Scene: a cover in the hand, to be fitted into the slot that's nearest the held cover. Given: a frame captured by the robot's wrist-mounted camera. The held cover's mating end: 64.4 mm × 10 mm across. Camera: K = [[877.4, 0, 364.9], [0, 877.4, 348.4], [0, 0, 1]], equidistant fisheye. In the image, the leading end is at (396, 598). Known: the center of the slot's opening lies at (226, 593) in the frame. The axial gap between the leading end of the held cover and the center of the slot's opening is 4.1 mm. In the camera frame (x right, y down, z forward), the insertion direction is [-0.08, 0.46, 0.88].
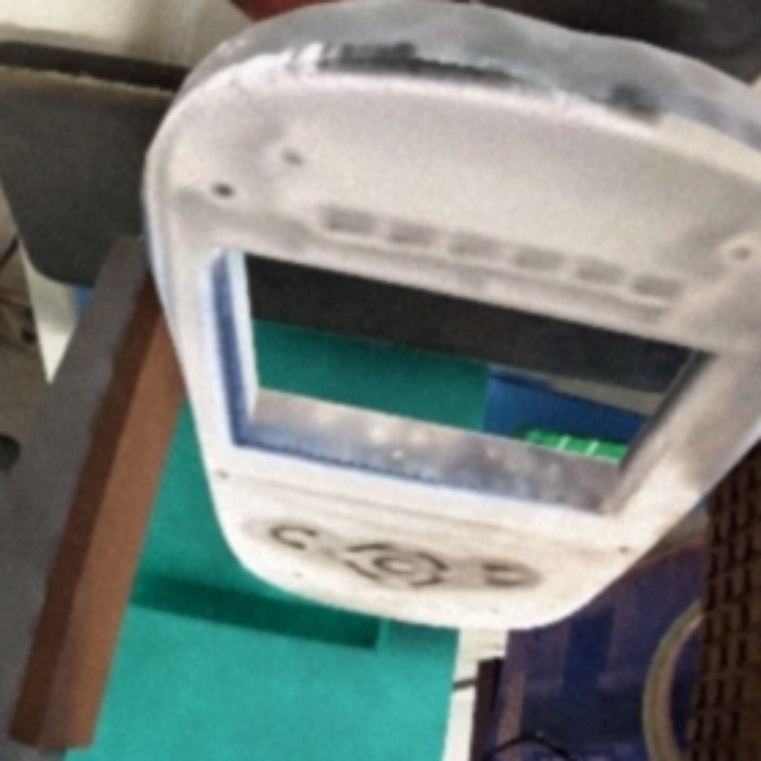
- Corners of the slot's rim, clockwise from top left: (77, 530), (394, 591), (385, 652), (62, 589)
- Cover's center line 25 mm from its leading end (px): (410, 556)
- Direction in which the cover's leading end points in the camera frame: [-0.07, 0.55, 0.83]
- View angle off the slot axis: 12.3°
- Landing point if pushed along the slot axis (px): (394, 602)
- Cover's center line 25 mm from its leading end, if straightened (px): (412, 570)
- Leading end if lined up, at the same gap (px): (224, 589)
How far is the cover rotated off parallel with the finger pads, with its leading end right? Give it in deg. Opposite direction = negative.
-0.2
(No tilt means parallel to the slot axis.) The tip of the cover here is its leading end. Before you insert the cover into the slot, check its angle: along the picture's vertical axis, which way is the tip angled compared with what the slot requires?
Down
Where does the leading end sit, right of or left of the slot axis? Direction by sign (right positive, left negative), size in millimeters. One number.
34.1
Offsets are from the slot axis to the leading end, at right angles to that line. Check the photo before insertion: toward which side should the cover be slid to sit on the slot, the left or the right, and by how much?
The left, 34.1 mm
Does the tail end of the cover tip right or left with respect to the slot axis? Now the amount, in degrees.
0.4° left
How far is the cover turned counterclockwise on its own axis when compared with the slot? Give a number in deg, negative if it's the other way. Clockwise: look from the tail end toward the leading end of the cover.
-2.0
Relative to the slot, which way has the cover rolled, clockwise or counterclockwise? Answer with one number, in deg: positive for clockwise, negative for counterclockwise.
2.0
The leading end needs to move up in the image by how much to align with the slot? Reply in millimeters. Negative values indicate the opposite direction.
1.0
